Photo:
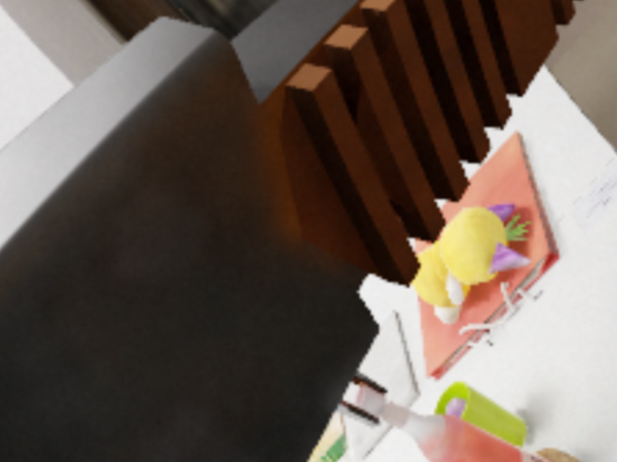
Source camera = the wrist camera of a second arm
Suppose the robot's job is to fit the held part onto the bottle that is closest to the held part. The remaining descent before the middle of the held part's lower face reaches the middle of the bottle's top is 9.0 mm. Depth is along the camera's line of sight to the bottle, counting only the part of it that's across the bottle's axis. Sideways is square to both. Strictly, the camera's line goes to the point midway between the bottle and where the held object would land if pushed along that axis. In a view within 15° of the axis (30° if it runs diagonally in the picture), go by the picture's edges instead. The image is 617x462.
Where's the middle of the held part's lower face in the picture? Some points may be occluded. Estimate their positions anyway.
[379, 407]
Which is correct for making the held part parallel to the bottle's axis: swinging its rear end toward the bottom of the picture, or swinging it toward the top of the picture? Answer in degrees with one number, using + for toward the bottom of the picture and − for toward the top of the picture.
-2
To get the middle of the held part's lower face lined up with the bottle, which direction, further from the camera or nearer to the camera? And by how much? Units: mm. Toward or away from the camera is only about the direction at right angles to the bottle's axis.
Unclear from this view: probably between 9.0 mm nearer and 18.0 mm further. A closer look or another angle would help.
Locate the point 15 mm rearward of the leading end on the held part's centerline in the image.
[365, 400]
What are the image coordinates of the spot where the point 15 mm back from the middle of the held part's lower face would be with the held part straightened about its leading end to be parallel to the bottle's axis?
[366, 400]
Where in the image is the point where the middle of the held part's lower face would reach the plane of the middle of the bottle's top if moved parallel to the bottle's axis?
[386, 411]
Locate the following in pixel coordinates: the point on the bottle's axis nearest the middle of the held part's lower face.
[380, 406]
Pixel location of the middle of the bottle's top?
[387, 410]
